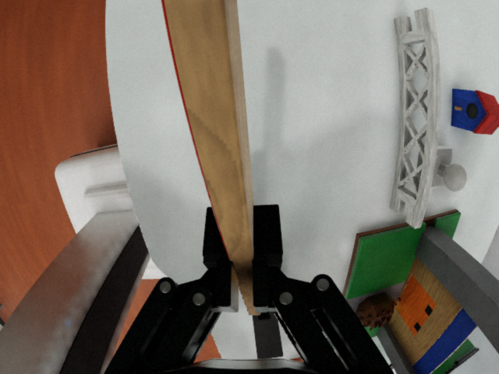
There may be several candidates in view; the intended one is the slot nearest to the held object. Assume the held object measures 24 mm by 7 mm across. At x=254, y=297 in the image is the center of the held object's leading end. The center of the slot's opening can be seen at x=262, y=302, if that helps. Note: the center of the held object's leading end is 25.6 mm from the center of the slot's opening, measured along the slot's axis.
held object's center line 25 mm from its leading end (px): x=252, y=285
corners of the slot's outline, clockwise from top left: x=254, y=286, x=266, y=285, x=270, y=318, x=258, y=320
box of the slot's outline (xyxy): [254, 285, 270, 320]
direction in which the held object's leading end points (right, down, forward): [0.06, 0.68, 0.73]
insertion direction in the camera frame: [0.04, 0.64, 0.77]
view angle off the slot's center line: 11°
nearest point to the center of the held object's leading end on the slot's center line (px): x=262, y=295
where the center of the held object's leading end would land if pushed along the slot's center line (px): x=255, y=304
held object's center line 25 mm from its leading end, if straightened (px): x=253, y=287

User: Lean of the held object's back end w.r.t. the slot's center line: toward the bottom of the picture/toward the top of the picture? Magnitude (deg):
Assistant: 3° up

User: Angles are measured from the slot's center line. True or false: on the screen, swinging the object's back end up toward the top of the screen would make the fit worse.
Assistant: True

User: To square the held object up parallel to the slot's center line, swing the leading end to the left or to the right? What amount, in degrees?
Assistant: 1° left

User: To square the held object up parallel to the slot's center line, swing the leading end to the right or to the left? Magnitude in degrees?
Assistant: 1° left

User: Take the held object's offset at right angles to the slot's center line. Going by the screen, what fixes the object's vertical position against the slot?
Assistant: Bring it higher

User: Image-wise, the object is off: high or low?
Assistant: Low

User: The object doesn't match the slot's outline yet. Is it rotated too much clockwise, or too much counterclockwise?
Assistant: It's rotated too much clockwise.
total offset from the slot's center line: 5.3 mm
